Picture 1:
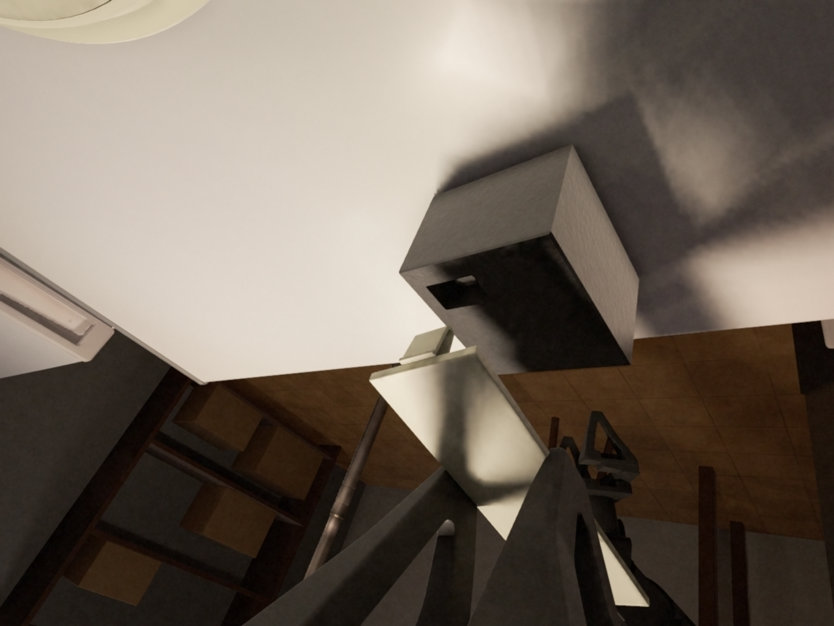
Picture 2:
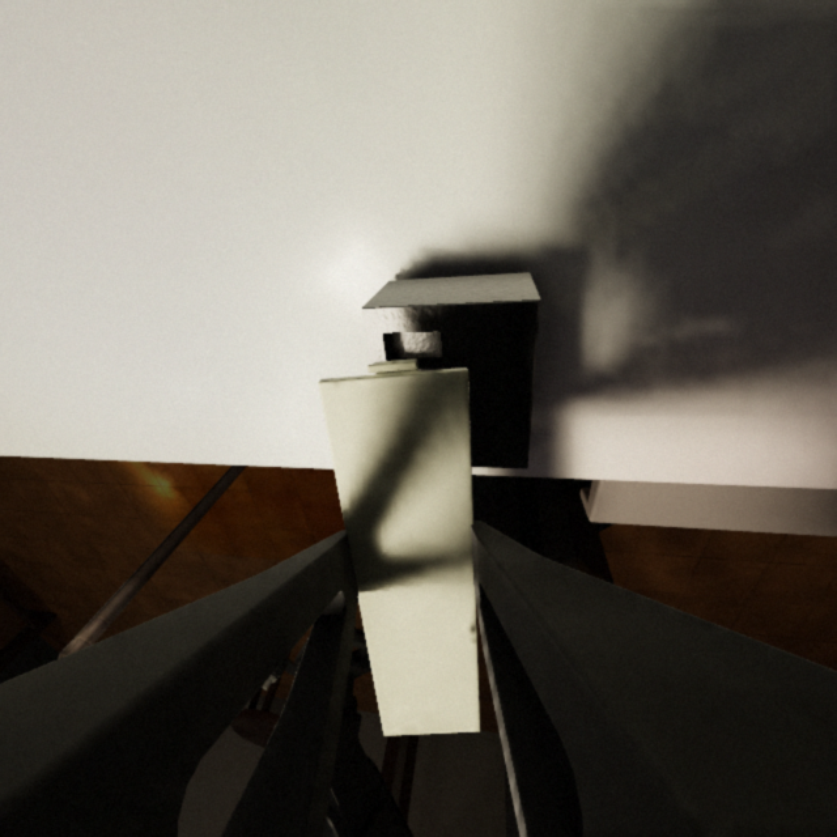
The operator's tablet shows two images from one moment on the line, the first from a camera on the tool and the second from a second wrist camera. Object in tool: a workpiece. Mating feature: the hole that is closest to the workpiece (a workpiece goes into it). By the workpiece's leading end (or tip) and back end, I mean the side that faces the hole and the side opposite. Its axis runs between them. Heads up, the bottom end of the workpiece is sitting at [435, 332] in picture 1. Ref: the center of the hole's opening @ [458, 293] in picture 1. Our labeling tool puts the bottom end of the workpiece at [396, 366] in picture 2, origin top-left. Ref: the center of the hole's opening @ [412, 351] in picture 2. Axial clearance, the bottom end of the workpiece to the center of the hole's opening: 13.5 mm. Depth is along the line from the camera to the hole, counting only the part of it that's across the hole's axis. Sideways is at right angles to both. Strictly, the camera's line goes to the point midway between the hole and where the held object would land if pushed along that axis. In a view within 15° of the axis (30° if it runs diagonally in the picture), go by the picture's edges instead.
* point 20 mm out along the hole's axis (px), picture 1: [435, 359]
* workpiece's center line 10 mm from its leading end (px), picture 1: [424, 362]
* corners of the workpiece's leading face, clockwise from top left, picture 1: [415, 332], [448, 322], [455, 333], [423, 342]
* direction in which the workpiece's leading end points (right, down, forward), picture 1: [0.27, -0.63, 0.73]
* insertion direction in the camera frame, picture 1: [0.32, -0.78, 0.55]
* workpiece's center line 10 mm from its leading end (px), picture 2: [394, 379]
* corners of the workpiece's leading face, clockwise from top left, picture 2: [374, 360], [417, 357], [418, 372], [376, 375]
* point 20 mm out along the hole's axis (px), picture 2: [396, 387]
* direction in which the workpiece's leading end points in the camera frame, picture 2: [0.00, -0.37, 0.93]
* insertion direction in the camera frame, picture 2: [0.16, -0.52, 0.84]
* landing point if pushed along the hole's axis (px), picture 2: [408, 344]
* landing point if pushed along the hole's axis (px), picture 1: [451, 290]
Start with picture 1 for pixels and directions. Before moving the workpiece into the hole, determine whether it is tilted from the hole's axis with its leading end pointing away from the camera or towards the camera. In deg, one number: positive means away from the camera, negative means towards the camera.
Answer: 14
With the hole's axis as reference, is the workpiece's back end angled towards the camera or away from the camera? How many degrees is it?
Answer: towards, 14°
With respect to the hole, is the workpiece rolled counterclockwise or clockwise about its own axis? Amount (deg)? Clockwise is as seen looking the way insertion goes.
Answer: 0°
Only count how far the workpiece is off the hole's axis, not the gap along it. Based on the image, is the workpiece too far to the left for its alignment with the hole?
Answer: Yes
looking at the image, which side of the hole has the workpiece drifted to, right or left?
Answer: left
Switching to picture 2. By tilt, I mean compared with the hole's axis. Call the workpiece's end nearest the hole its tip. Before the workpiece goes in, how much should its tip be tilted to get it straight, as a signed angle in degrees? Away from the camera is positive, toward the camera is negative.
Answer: -13°
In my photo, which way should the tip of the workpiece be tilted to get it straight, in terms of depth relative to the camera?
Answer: Toward the camera
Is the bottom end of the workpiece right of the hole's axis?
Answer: no
